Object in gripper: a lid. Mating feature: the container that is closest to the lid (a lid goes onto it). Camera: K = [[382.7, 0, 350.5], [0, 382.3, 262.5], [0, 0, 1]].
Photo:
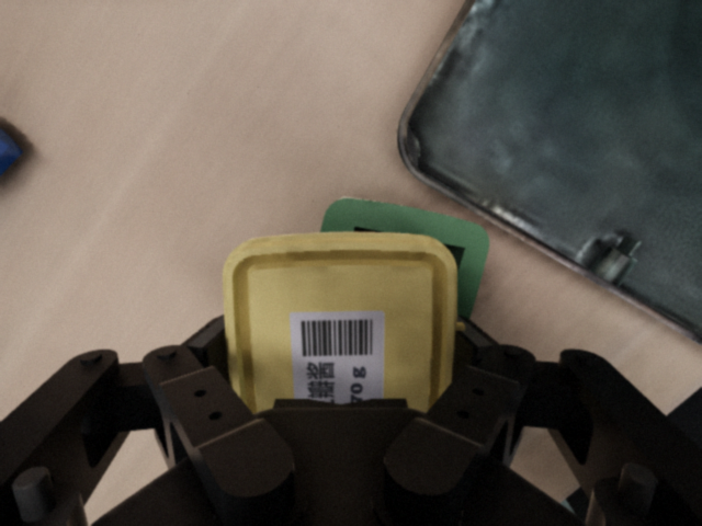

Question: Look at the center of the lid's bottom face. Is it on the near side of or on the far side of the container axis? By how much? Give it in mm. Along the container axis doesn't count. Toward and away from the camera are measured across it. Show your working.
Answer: Leading end at x=346, y=361, container at x=389, y=307
Gap along the axis ≈ 32.5 mm
Pushed straight on, it lands at x=345, y=320
Its miss has a component of 6.1 px to the far side
Scale that way ≈ 2.21 px/mm
Offset = 6.1 / 2.21 = 2.8 mm
Final answer: 2.8 mm to the far side

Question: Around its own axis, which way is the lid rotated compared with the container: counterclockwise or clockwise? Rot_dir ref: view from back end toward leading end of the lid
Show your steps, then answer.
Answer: Across its leading end, its midline runs from x=231, y=364 to x=460, y=359
Matched to the container, that would run from x=231, y=344 to x=457, y=378
So it's rolled about 11° counterclockwise
Final answer: counterclockwise

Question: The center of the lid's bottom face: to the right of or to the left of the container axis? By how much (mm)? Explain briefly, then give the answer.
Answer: Leading end at x=346, y=361, container at x=389, y=307
Gap along the axis ≈ 32.5 mm
Pushed straight on, it lands at x=345, y=320
Its miss has a component of 45.9 px left
Scale that way ≈ 2.41 px/mm
Offset = 45.9 / 2.41 = 19.0 mm
Final answer: 19.0 mm left

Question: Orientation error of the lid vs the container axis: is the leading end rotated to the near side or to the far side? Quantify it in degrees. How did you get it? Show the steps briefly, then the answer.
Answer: Leading end at x=346, y=361
10 mm back along its center line: x=347, y=378
If it were straight, that would be at x=347, y=378
The difference has a component of 0.5 px to the near side
At about 2.82 px/mm, that's 0.5 / 2.82 = 0.2 mm
Its back end leans asin(0.2 / 10) = 1° that way, so its leading end points to the far side
Final answer: 1° to the far side

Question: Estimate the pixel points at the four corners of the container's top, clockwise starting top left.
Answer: x=323, y=191, x=498, y=222, x=445, y=404, x=292, y=382

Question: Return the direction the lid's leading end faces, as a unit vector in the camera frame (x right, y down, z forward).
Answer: [-0.03, -0.27, 0.96]

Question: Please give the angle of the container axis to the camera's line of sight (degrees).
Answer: 24

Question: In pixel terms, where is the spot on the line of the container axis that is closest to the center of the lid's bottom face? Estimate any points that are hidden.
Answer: x=401, y=345

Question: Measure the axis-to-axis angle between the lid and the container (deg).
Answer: 1
